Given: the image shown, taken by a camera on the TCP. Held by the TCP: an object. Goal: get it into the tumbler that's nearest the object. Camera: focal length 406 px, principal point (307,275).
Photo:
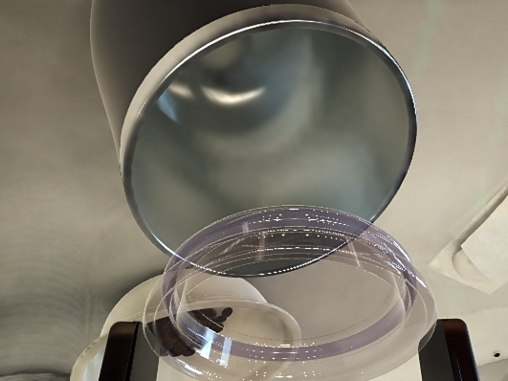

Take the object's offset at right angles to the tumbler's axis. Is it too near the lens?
No
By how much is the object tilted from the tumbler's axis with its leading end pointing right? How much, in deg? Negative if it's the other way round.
+16
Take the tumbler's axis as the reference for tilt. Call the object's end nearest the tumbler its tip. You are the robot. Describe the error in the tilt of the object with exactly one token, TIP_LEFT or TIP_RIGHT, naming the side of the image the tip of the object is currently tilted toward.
TIP_RIGHT
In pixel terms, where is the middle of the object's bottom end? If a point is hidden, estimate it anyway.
(291,289)
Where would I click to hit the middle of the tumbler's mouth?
(283,182)
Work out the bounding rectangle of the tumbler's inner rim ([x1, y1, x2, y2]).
[133, 27, 409, 273]
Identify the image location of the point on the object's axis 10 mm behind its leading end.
(292,318)
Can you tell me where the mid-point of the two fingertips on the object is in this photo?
(292,295)
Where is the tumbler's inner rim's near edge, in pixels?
(231,41)
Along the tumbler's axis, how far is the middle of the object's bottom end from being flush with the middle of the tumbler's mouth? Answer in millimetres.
14.9 mm
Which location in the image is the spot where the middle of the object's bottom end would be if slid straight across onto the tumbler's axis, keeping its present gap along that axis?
(301,219)
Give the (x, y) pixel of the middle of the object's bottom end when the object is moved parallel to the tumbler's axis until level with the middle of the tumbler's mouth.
(277,254)
